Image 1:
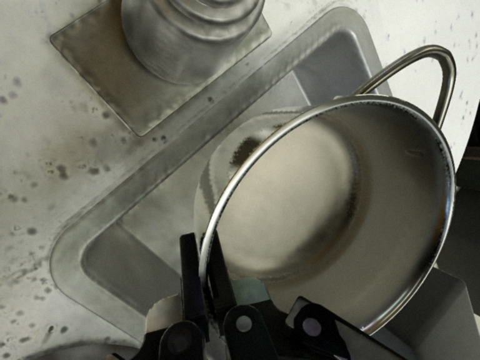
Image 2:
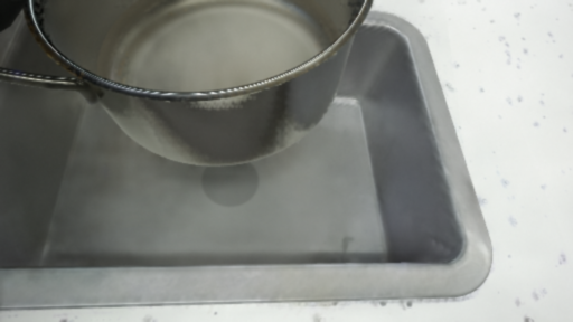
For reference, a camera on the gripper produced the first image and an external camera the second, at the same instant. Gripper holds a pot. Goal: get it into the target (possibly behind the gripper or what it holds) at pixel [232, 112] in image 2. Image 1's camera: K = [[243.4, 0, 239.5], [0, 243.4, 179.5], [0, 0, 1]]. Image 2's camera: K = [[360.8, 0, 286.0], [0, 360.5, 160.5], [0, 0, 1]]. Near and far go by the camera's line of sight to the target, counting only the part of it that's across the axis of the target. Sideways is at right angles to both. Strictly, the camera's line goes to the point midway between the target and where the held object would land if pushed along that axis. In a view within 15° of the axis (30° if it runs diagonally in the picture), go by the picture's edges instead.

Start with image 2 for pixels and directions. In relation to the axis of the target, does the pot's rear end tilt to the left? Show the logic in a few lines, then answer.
Leading end at (226, 72)
30 mm back along its center line: (217, 27)
If it were straight, that would be at (227, 26)
The difference has a component of 9.6 px to the left
At about 2.25 px/mm, that's 9.6 / 2.25 = 4.3 mm
Its rear end leans asin(4.3 / 30) = 8° that way, so its leading end points to the right
Answer: yes
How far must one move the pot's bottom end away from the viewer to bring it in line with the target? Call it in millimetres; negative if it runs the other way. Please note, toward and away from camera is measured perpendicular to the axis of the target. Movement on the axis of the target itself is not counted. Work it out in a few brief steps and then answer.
Image 2: leading end at (226, 72), target at (232, 112)
Image 1: leading end at (281, 199), target at (292, 211)
Let g be the gap along the axis, d the offset away from image 2's camera, and s the offset to the right in image 2
s ≈ -3.4 mm
In image 2 it looks 20.8 mm out along the axis: 0.59 g + 0.8 d + 0.01 s = 20.8
In image 1 it looks -9.6 mm out along the axis: 0.65 g - 0.71 d + 0.28 s = -9.6
Solving: g = 8.4 mm, d = 19.9 mm
Answer: -19.9
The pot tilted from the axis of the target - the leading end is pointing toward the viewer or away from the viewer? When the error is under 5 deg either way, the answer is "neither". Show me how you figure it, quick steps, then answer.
If it were straight, the pot would be seen about 43° from end-on
It's seen about 42° from end-on
Its rear end leans 43 - 42 = 1° toward the viewer, so its leading end points away from the viewer
Answer: neither
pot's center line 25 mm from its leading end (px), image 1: (301, 215)
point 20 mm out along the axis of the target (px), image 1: (310, 220)
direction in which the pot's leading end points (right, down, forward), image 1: [-0.31, -0.30, 0.90]
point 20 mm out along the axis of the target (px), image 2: (233, 87)
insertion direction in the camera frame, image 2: [-0.16, 0.48, 0.86]
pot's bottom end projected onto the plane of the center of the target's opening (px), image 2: (226, 82)
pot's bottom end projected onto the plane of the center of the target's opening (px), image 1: (275, 196)
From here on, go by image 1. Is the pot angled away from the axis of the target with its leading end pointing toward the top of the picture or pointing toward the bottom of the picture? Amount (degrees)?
8 deg up
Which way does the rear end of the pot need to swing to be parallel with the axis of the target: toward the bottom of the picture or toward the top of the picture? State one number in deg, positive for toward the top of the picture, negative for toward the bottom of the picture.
8
